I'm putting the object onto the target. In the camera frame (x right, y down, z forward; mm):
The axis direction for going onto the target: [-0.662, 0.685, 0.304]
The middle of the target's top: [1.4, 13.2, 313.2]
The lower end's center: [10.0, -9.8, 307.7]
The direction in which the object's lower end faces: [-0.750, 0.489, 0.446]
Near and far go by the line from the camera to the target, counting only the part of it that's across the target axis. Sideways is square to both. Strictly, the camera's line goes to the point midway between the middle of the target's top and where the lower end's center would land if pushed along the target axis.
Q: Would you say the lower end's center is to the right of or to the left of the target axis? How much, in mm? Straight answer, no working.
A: 9.8 mm left
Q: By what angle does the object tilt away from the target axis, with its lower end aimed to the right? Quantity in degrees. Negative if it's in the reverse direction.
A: -12
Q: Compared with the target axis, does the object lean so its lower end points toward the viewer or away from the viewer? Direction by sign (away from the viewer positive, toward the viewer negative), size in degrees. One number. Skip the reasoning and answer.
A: 9
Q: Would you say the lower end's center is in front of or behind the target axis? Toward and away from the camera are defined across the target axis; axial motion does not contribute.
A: behind
